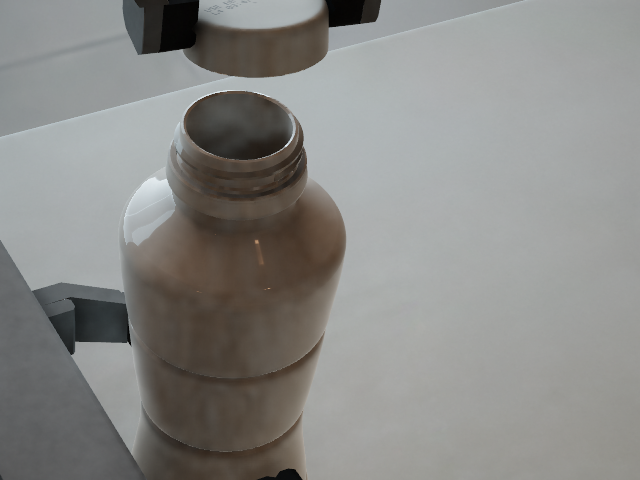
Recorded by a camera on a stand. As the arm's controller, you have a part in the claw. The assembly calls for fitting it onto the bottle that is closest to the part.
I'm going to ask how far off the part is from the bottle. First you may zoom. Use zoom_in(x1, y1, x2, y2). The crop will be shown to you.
zoom_in(150, 0, 420, 270)
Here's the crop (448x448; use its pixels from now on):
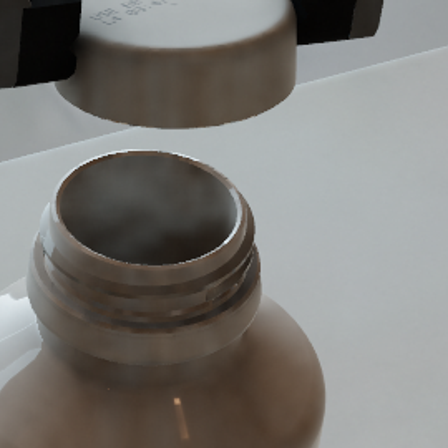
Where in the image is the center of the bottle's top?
(148, 206)
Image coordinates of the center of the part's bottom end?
(174, 79)
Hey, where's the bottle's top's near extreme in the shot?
(144, 269)
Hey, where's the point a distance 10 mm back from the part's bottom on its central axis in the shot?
(174, 21)
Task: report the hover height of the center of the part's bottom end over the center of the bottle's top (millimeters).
30.5 mm
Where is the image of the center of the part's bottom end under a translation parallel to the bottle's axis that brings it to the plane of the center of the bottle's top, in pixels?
(164, 229)
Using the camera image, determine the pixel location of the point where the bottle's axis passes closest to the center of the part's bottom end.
(158, 57)
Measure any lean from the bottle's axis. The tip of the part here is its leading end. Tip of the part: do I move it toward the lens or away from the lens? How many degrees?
Away from the lens, 12°
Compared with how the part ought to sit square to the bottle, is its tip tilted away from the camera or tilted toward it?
Toward it
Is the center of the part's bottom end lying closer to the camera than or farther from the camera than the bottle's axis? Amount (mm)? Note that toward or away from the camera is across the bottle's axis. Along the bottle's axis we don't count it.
closer, 5.8 mm
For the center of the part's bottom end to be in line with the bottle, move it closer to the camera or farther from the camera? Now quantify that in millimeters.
farther, 5.8 mm
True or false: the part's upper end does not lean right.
true
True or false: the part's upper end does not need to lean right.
false
